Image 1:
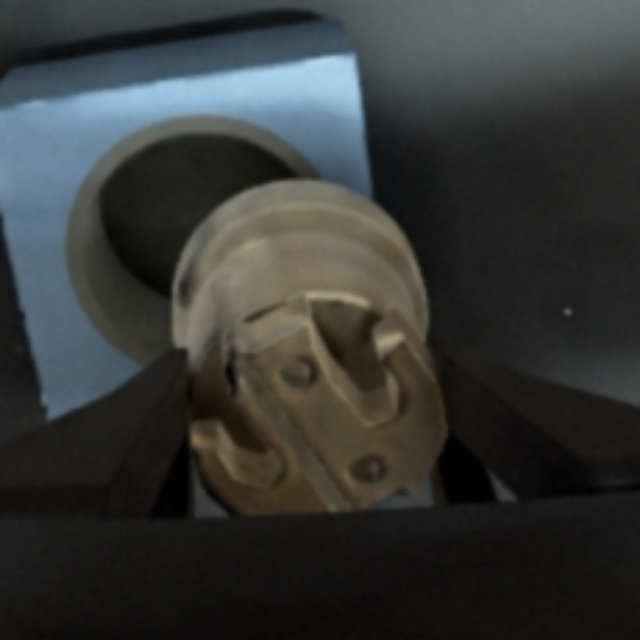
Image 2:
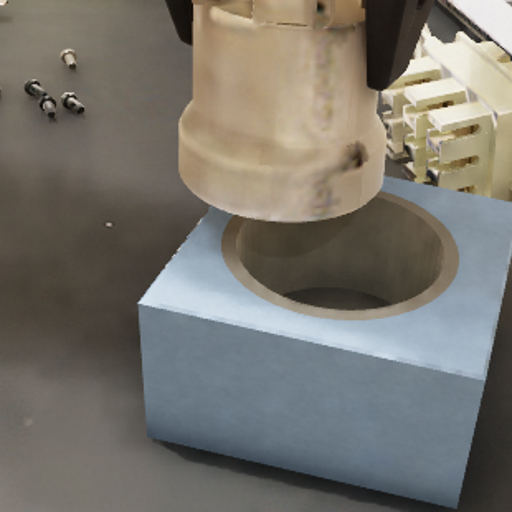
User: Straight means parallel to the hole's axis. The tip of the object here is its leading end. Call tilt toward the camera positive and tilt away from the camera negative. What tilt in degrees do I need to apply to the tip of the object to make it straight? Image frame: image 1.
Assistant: -3°

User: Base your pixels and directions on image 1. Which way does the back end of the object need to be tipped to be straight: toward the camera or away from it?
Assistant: The back end needs to be tipped toward the camera.

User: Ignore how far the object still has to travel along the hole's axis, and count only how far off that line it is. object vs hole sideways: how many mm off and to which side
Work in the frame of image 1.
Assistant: 15.4 mm, right

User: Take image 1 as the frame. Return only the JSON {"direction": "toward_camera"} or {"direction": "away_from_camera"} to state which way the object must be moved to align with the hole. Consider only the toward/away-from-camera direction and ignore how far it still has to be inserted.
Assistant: {"direction": "toward_camera"}

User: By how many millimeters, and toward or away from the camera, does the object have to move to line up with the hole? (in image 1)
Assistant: 3.8 mm toward the camera.
